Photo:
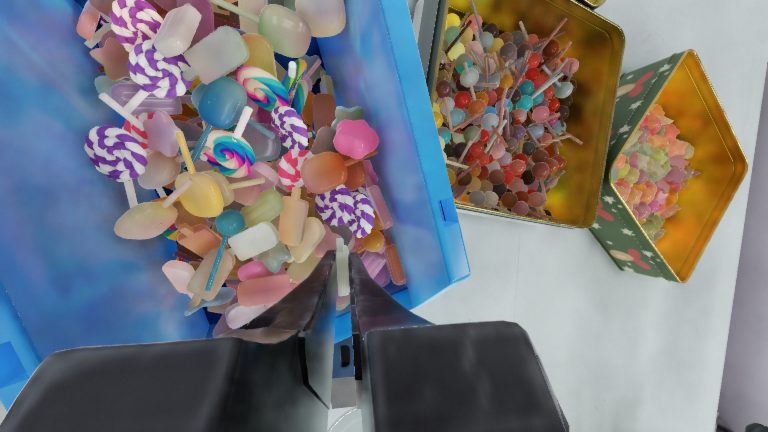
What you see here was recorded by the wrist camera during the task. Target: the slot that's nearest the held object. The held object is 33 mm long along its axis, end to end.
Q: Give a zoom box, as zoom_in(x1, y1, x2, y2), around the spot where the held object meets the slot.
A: zoom_in(250, 200, 460, 410)
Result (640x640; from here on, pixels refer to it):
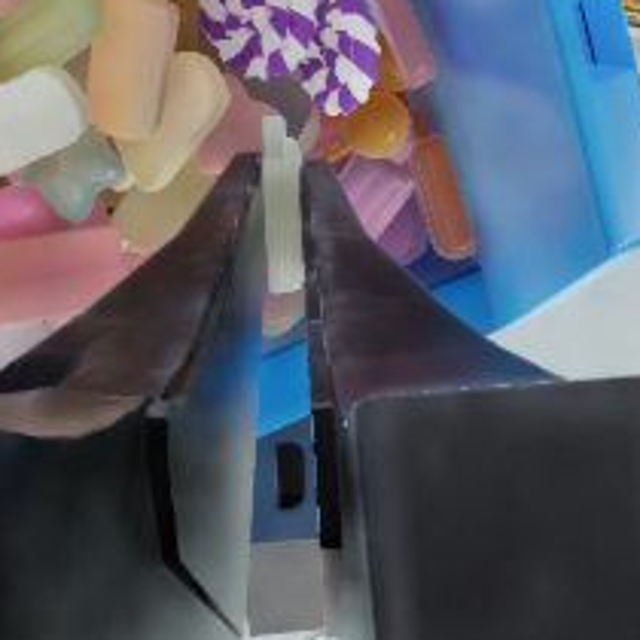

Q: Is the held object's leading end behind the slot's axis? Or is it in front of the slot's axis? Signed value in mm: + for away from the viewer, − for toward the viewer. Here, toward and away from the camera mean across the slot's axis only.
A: +1

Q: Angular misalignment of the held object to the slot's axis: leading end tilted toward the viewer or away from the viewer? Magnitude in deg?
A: 8° toward

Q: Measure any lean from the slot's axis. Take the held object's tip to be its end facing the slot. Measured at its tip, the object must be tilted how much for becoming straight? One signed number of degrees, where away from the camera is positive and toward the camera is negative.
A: +8°
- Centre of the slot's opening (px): x=290, y=474
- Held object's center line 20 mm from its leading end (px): x=282, y=184
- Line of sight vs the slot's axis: 32°
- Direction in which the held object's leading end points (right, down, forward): [-0.02, 0.92, 0.39]
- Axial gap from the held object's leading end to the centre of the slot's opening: 58 mm
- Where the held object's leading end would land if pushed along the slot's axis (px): x=297, y=468
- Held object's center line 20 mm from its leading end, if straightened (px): x=282, y=194
